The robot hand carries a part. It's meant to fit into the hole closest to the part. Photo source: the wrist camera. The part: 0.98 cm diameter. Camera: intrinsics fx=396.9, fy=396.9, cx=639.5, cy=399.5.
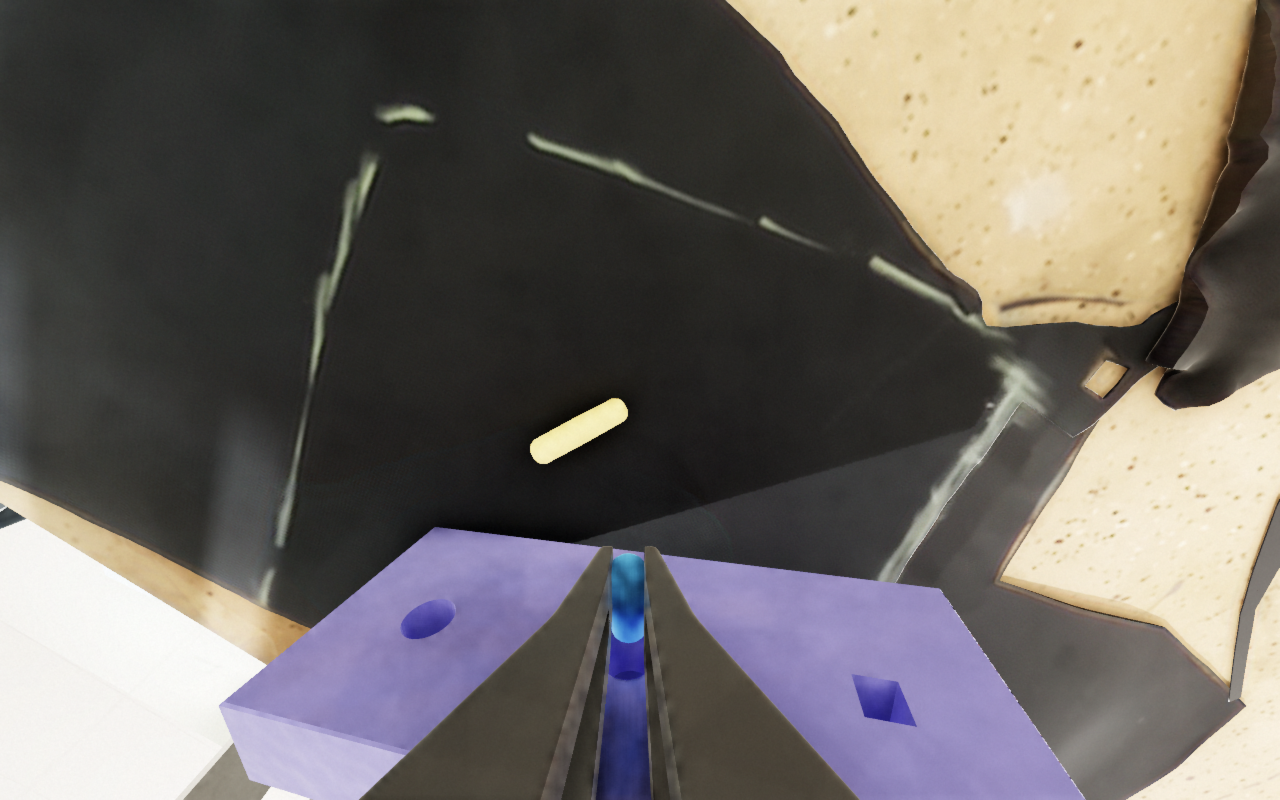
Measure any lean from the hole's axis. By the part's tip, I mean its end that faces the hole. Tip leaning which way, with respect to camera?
Away from the camera.

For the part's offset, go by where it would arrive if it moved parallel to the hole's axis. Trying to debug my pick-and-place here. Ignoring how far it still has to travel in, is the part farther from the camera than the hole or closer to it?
Farther

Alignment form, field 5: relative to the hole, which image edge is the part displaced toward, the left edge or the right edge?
Right edge

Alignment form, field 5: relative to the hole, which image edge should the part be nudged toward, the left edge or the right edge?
Left edge
